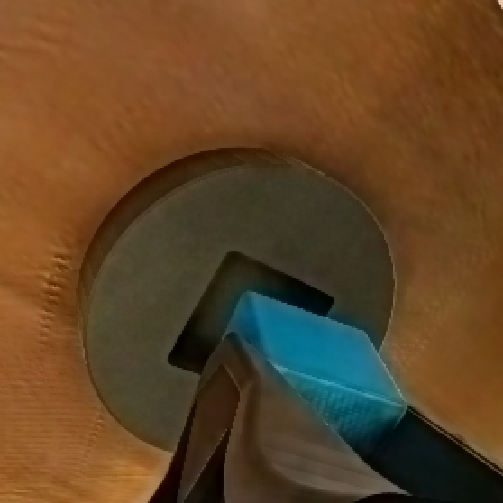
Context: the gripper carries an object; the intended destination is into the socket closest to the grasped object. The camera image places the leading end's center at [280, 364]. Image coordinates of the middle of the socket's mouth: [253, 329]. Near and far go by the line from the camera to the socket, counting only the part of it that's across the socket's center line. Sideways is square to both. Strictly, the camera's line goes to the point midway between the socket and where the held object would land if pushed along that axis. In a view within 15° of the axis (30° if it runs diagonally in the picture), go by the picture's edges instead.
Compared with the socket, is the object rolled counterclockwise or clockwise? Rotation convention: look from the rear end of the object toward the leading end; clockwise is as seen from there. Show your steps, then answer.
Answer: Across its leading end, its midline runs from [217, 344] to [338, 382]
Matched to the socket, that would run from [222, 336] to [333, 389]
So it's rolled about 8° counterclockwise
Answer: Counterclockwise
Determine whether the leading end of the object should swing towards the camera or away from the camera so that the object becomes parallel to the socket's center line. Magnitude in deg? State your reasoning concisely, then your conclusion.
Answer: Leading end at [280, 364]
10 mm back along its center line: [288, 389]
If it were straight, that would be at [299, 389]
The difference has a component of 5.1 px towards the camera
At about 3.53 px/mm, that's 5.1 / 3.53 = 1.4 mm
Its rear end leans asin(1.4 / 10) = 8° that way, so its leading end points away from the camera
Answer: Towards, 8 degrees
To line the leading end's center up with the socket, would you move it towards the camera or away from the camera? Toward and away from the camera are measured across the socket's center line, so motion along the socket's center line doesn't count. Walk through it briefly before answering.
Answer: Leading end at [280, 364], socket at [253, 329]
Gap along the axis ≈ 21.7 mm
Pushed straight in, it lands at [247, 318]
Its miss has a component of 12.3 px towards the camera
Scale that way ≈ 3.24 px/mm
Offset = 12.3 / 3.24 = 3.8 mm
Answer: Away
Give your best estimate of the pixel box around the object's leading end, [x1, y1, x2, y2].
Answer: [194, 286, 368, 429]
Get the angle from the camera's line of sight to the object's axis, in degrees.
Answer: 33 degrees
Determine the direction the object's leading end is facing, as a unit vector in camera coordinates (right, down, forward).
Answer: [-0.10, -0.57, 0.82]
